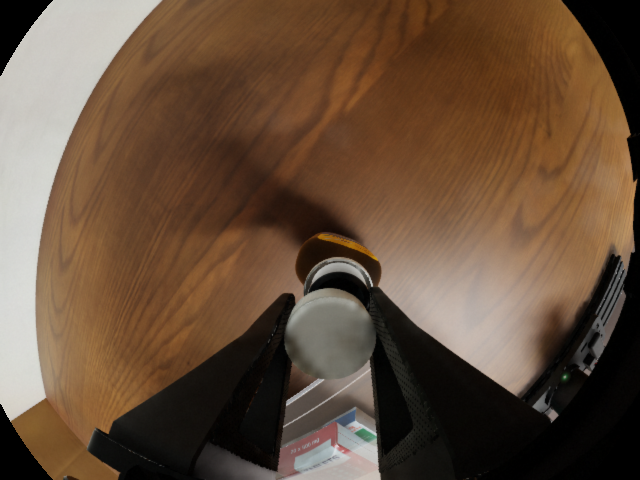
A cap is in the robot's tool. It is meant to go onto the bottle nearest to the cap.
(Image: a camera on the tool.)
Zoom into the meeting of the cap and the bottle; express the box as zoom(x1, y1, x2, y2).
zoom(230, 250, 390, 410)
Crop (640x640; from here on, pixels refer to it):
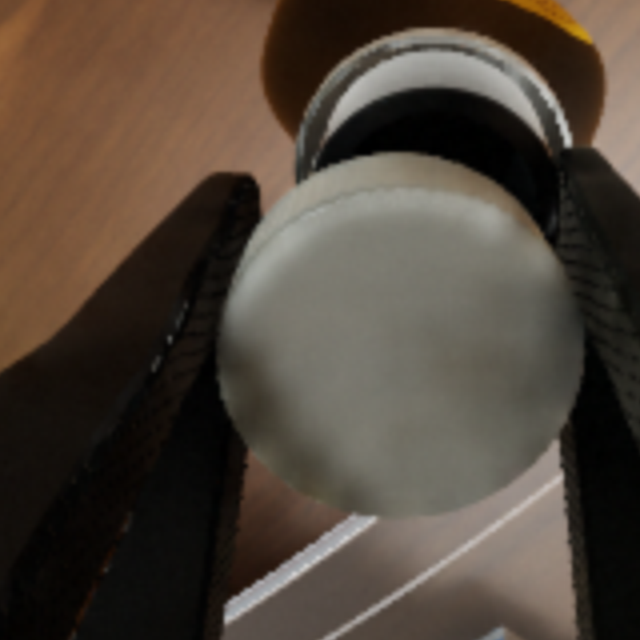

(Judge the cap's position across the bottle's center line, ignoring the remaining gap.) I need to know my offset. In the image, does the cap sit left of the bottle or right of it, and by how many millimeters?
Left of it, 3.0 mm

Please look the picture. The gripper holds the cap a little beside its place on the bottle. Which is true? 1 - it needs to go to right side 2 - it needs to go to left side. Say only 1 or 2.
1

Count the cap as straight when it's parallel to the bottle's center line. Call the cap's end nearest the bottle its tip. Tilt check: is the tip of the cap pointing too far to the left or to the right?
left

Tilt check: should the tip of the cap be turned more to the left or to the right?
right

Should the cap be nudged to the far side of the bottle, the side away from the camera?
No

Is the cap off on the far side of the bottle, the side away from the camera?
Yes

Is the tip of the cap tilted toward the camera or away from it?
away

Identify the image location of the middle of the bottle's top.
(434,213)

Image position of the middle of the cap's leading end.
(396,312)

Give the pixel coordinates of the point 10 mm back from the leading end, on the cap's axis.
(400,349)

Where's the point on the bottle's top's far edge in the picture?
(427,330)

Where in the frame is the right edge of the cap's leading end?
(559,314)

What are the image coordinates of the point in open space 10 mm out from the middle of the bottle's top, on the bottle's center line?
(433,253)

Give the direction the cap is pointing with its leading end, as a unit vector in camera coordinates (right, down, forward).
[0.01, 0.04, 1.00]

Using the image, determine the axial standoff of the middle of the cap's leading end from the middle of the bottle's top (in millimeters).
4.7 mm

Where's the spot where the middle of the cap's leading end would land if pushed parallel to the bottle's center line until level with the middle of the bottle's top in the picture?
(398,291)

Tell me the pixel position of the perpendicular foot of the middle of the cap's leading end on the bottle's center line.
(433,231)
